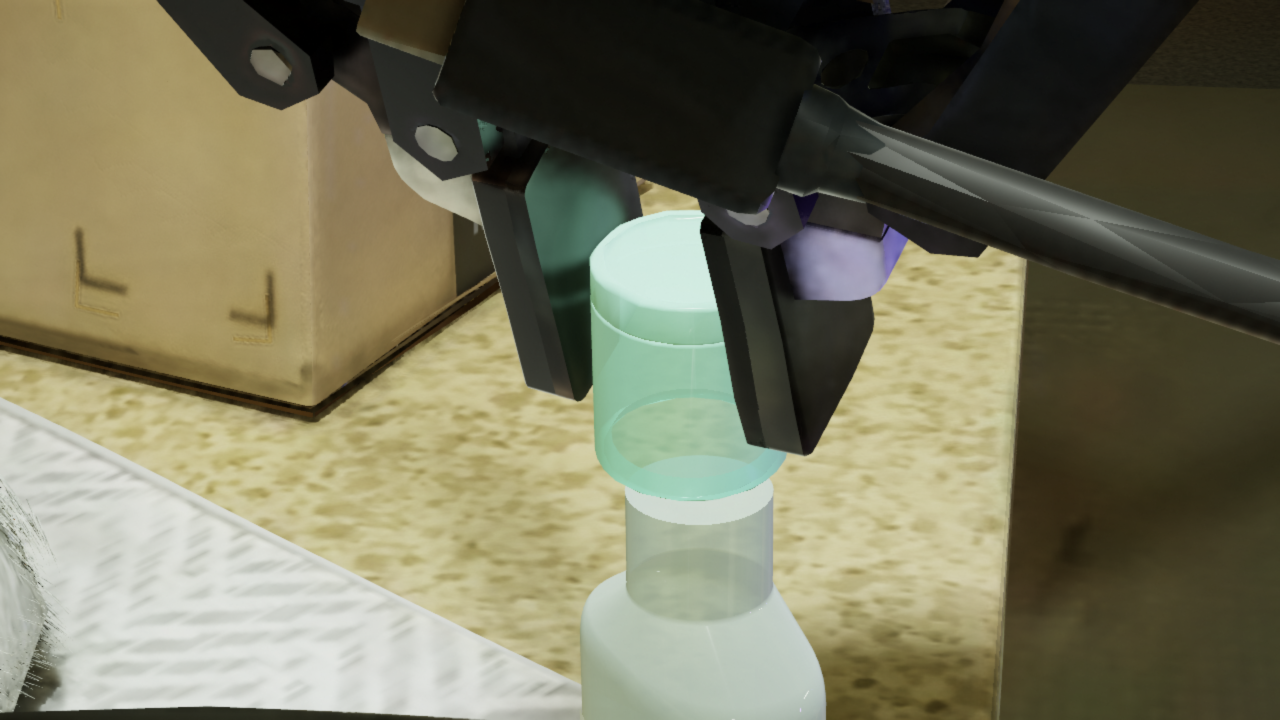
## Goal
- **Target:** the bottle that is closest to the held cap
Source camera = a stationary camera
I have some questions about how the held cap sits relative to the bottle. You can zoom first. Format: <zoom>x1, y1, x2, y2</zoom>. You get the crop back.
<zoom>290, 90, 830, 630</zoom>
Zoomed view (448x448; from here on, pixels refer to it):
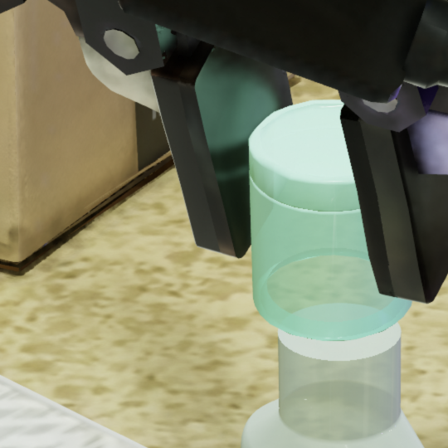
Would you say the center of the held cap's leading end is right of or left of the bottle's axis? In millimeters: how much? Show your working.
Leading end at (333, 296), bottle at (339, 331)
Gap along the axis ≈ 6.4 mm
Pushed straight on, it lands at (333, 336)
Its miss has a component of 6.1 px left
Scale that way ≈ 7.06 px/mm
Offset = 6.1 / 7.06 = 0.9 mm
Answer: 0.9 mm left
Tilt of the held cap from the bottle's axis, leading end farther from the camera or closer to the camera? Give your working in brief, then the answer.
If it were straight, the held cap would be seen about 63° from end-on
It's seen about 56° from end-on
Its top leans 63 - 56 = 7° closer to the camera, so its leading end points farther from the camera
Answer: Farther
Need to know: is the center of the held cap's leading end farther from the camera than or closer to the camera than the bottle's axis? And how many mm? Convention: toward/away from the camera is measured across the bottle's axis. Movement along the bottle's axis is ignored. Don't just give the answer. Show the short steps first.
Leading end at (333, 296), bottle at (339, 331)
Gap along the axis ≈ 6.4 mm
Pushed straight on, it lands at (333, 336)
Its miss has a component of 5.3 px closer to the camera
Scale that way ≈ 3.31 px/mm
Offset = 5.3 / 3.31 = 1.6 mm
Answer: 1.6 mm closer
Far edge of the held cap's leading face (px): (332, 252)
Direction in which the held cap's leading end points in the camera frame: [0.02, 0.85, 0.53]
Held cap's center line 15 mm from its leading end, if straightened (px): (332, 198)
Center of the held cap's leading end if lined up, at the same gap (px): (339, 291)
